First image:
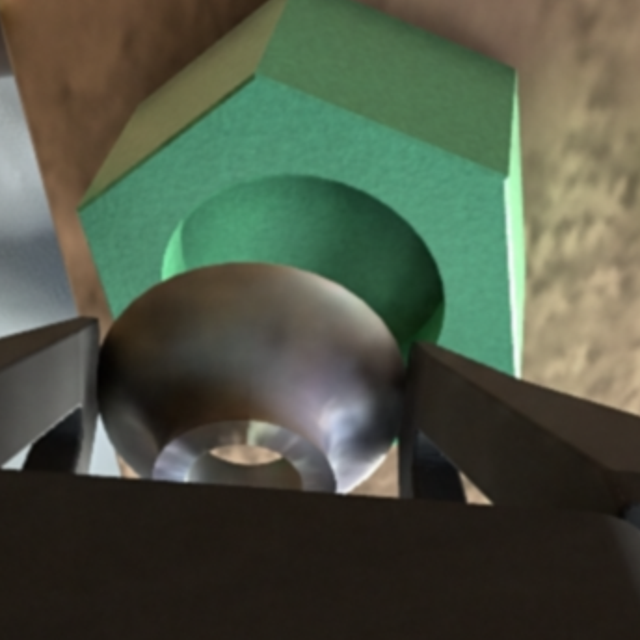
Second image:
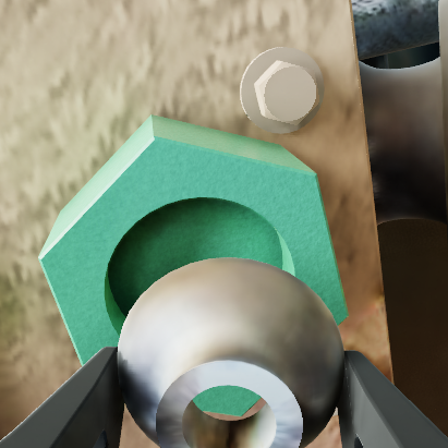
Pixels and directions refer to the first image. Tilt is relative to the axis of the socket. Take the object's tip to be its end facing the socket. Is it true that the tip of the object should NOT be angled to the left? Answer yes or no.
yes

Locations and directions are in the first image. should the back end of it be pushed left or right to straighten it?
left

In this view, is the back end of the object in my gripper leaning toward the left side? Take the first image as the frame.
No

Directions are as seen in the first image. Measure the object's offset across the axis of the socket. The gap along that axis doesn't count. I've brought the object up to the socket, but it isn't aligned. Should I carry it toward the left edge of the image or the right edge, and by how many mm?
The right edge, 3.6 mm

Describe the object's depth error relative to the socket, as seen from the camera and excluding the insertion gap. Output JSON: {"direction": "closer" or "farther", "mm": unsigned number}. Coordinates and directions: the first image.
{"direction": "closer", "mm": 2.5}
